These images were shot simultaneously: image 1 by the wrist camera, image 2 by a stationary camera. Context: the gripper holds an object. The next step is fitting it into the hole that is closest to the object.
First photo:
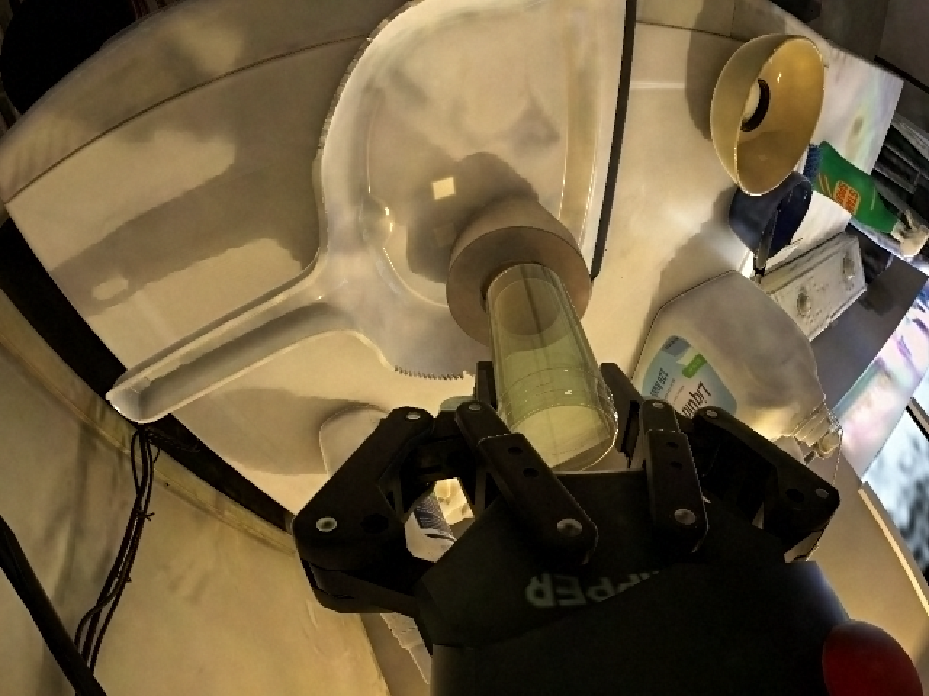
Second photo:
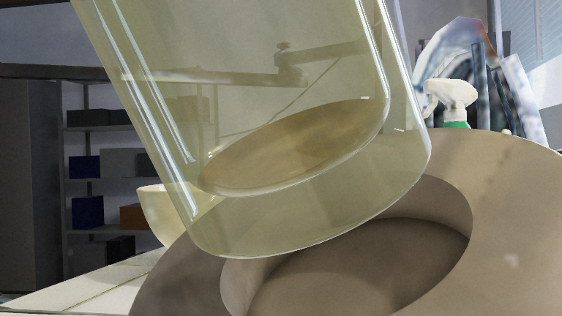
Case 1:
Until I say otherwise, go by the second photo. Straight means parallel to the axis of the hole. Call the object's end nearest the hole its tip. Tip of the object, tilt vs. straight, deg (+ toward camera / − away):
4.0°
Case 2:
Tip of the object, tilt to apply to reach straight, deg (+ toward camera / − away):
-4.0°
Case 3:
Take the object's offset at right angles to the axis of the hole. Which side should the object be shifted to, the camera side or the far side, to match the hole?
The camera side, 4.1 mm.
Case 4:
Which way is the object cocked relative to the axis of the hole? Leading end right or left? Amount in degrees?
right, 0.4 degrees
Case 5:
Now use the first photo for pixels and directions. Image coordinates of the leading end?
[526, 299]
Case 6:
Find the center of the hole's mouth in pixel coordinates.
[519, 295]
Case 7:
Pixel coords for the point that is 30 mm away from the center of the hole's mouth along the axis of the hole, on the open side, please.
[521, 325]
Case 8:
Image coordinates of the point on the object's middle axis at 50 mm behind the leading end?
[540, 355]
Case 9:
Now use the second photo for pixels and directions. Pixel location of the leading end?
[309, 188]
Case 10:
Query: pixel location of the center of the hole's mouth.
[339, 239]
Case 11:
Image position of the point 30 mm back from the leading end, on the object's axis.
[243, 28]
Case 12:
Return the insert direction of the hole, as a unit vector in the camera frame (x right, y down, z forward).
[0.36, 0.86, 0.38]
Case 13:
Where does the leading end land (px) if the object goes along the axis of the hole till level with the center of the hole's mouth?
[326, 231]
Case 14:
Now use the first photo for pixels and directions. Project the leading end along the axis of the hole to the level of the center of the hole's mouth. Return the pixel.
[525, 290]
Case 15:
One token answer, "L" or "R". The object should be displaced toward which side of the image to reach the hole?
L
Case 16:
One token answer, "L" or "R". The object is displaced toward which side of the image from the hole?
R
